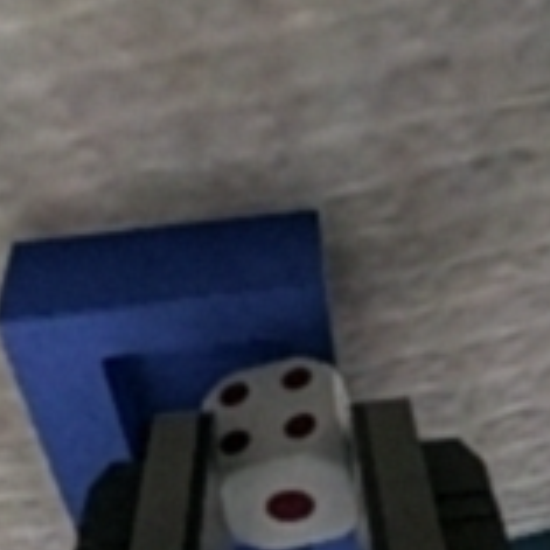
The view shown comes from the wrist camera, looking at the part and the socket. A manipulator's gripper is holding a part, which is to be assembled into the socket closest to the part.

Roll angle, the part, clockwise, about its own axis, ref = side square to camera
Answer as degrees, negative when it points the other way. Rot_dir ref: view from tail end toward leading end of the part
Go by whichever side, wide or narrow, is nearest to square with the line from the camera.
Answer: -15
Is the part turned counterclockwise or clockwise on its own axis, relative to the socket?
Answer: Counterclockwise
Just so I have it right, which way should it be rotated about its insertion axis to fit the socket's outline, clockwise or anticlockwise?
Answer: Clockwise
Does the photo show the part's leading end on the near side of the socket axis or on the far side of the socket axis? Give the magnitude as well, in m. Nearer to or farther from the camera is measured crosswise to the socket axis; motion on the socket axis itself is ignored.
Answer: 0.0033 m to the near side
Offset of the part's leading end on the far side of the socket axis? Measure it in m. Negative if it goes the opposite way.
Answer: -0.0033
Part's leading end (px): [283, 407]
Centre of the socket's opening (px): [201, 410]
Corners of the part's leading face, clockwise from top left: [201, 378], [328, 346], [362, 433], [243, 462]
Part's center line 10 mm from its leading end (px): [287, 467]
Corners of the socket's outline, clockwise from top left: [99, 357], [275, 338], [296, 458], [136, 474]
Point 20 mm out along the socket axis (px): [199, 534]
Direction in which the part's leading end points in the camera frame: [-0.09, -0.62, 0.78]
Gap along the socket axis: 0.0028 m
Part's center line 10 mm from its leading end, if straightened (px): [286, 467]
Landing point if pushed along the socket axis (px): [283, 391]
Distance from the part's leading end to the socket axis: 0.0108 m
